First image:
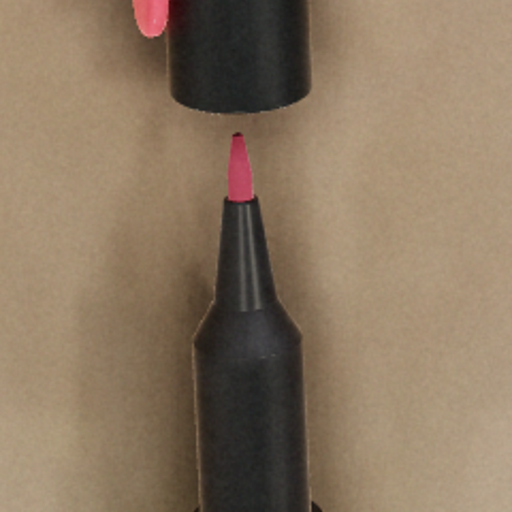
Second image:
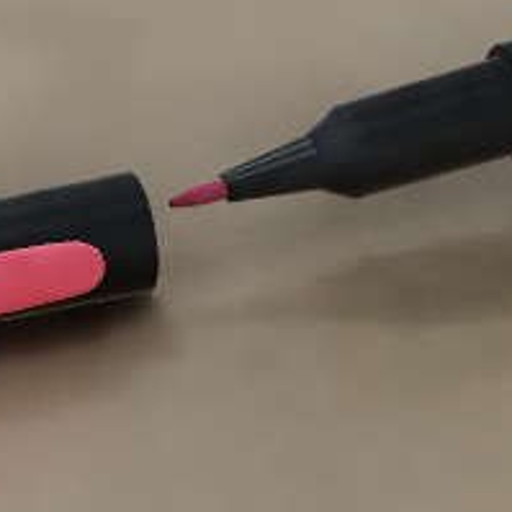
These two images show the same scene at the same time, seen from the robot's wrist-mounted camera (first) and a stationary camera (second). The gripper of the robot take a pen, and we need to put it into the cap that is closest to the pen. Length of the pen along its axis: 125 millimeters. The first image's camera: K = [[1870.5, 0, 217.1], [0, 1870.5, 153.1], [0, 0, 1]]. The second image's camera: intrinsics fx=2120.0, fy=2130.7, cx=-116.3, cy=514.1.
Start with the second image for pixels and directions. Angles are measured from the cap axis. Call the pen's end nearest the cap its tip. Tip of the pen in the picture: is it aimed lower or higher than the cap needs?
lower
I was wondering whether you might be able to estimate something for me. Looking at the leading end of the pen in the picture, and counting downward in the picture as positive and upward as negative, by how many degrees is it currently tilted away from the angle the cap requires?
+5°
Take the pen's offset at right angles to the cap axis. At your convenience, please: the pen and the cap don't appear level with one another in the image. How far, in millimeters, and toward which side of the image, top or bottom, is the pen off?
Toward the top, 1.8 mm
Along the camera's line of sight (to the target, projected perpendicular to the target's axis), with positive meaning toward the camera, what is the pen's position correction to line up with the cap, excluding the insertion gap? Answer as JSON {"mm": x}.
{"mm": -1.9}
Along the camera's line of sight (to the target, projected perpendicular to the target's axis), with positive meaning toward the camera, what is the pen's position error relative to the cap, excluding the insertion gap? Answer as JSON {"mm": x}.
{"mm": 1.9}
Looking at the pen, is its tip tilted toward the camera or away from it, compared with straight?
away
